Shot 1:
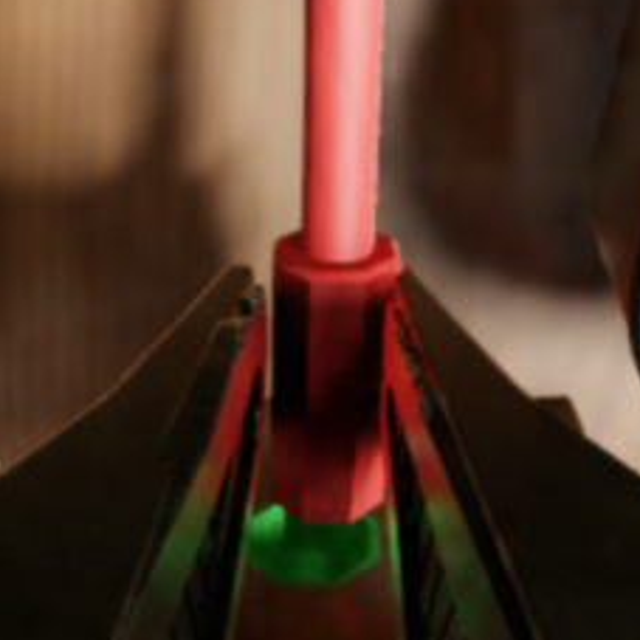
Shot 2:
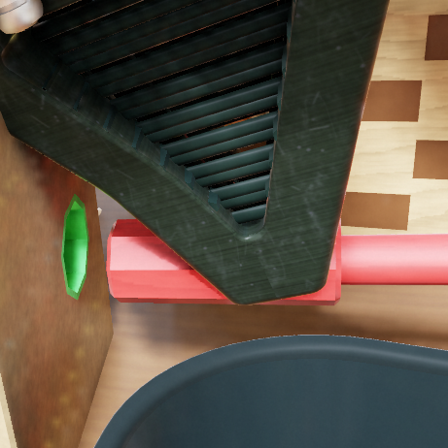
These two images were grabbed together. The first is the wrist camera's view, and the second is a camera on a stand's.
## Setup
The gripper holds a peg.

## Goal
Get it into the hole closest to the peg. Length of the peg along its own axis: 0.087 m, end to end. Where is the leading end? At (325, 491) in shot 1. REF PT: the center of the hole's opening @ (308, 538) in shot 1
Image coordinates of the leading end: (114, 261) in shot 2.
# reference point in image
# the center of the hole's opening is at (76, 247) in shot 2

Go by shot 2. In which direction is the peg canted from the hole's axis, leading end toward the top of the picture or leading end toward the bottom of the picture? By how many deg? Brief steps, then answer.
Leading end at (114, 261)
50 mm back along its center line: (442, 259)
If it were straight, that would be at (442, 267)
The difference has a component of 8.4 px toward the top of the picture
At about 6.51 px/mm, that's 8.4 / 6.51 = 1.3 mm
Its tail end leans asin(1.3 / 50) = 1° that way, so its leading end points toward the bottom of the picture
Final answer: 1 degree down
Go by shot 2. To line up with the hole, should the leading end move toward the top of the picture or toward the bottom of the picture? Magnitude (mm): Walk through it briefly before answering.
Leading end at (114, 261), hole at (76, 247)
Gap along the axis ≈ 7.2 mm
Pushed straight in, it lands at (74, 260)
Its miss has a component of 13.3 px toward the bottom of the picture
Scale that way ≈ 5.45 px/mm
Offset = 13.3 / 5.45 = 2.4 mm
Final answer: 2.4 mm up
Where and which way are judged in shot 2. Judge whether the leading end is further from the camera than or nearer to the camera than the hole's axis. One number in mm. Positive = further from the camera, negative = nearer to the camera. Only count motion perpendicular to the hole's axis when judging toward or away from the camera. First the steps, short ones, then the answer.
Shot 2: leading end at (114, 261), hole at (76, 247)
Shot 1: leading end at (325, 491), hole at (308, 538)
Let g be the gap along the axis, d the offset away from shot 2's camera, and s the offset downward in shot 2
s ≈ 2.4 mm
In shot 2 it looks 6.8 mm out along the axis: 0.97 g + 0.25 d = 6.8
In shot 1 it looks 1.8 mm across the axis (right is positive): -0.85 d + 0.53 s = 1.8
Solving: g = 7.2 mm, d = -0.6 mm
Final answer: -0.6
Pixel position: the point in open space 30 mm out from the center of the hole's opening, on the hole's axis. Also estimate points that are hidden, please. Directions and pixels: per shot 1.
(320, 352)
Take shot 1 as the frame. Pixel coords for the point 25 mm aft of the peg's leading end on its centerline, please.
(333, 331)
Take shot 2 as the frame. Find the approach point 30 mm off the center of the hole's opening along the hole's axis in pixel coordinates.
(252, 249)
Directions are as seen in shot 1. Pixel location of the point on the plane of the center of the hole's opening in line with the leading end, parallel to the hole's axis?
(322, 530)
